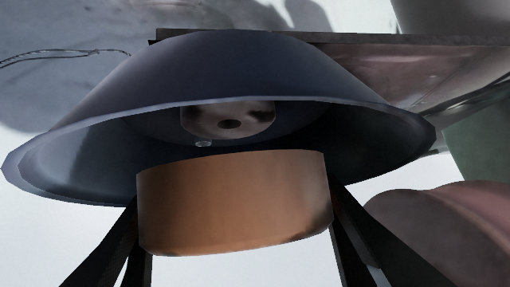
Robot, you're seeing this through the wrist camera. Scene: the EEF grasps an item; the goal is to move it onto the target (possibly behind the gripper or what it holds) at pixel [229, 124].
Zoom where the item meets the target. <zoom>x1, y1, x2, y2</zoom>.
<zoom>90, 0, 350, 260</zoom>
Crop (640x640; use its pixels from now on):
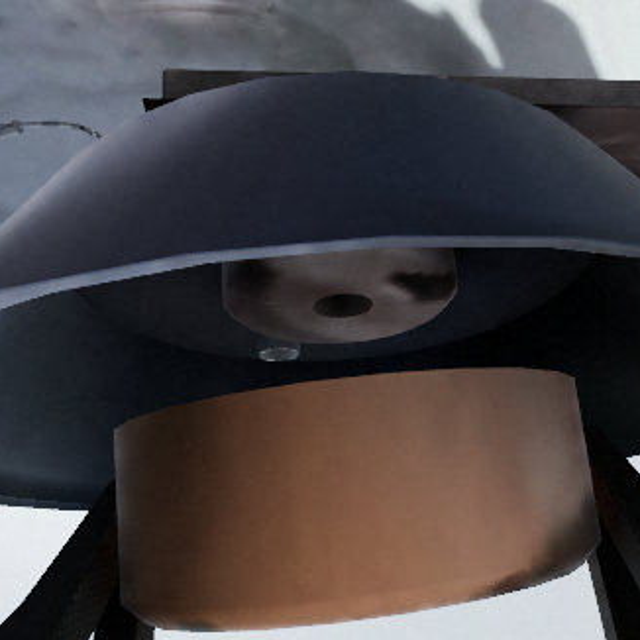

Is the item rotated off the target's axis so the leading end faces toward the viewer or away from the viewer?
Toward

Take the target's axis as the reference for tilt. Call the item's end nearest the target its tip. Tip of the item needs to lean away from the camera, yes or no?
Yes

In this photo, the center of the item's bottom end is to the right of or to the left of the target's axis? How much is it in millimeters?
0.1 mm left

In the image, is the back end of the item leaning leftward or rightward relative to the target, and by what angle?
Rightward, 2°

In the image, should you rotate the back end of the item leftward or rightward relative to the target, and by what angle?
Leftward, 2°

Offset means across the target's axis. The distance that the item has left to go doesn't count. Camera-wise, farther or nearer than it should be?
Nearer

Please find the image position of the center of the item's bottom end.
(351, 414)

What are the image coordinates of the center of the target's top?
(343, 306)

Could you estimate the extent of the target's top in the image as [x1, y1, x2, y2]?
[228, 253, 454, 344]

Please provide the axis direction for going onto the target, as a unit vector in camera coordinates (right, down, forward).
[-0.10, -0.94, 0.32]

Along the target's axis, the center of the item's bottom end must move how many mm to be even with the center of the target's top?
27.5 mm

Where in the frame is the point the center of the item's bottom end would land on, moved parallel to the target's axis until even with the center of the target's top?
(342, 294)
